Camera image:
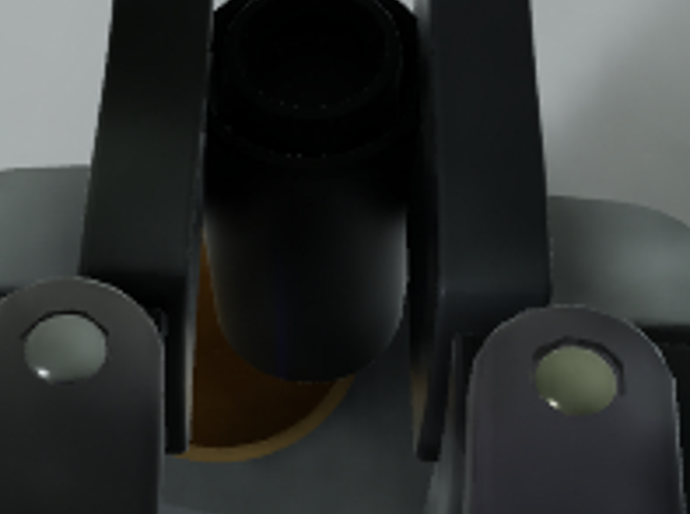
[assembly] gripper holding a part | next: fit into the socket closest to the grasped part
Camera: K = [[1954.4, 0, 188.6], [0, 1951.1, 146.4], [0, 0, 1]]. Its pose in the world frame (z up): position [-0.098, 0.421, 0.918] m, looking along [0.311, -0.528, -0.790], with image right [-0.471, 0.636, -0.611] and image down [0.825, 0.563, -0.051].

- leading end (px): [308, 305]
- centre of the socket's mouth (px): [228, 335]
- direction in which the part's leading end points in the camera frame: [0.04, 0.64, 0.77]
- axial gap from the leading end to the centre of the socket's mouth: 3.5 mm
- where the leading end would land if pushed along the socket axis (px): [312, 325]
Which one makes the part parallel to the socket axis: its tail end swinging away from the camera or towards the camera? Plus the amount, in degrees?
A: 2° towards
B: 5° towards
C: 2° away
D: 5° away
A
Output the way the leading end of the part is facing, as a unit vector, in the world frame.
[0.75, -0.02, -0.66]
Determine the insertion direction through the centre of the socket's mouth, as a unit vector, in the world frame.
[0.67, 0.00, -0.75]
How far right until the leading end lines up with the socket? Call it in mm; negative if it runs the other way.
-7.5
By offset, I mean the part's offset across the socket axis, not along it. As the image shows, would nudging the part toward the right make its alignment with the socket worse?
Yes
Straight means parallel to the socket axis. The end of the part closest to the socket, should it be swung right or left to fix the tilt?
It should be swung right.
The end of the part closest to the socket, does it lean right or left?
It leans left.
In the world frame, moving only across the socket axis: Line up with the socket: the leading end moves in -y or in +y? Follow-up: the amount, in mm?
4.6 mm -y
